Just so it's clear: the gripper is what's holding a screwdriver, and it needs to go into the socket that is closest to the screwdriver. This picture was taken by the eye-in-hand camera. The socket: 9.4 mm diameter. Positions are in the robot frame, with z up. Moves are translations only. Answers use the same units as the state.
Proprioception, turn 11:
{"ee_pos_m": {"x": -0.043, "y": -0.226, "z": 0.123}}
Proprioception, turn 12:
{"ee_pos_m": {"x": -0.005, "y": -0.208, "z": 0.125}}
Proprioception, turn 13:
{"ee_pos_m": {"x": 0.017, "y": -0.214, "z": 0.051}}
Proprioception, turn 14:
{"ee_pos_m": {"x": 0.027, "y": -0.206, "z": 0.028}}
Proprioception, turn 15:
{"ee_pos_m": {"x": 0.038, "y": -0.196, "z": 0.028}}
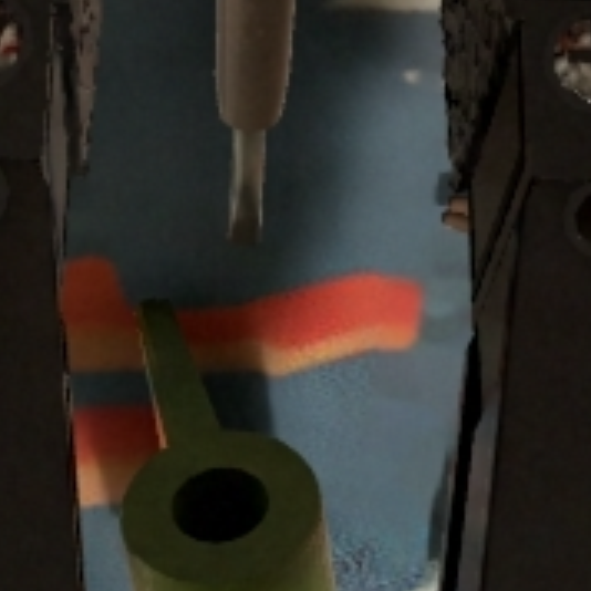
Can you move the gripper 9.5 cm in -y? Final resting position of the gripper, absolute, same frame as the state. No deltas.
{"x": 0.038, "y": -0.291, "z": 0.028}
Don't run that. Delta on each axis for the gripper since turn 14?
{"x": 0.011, "y": 0.010, "z": 0.000}
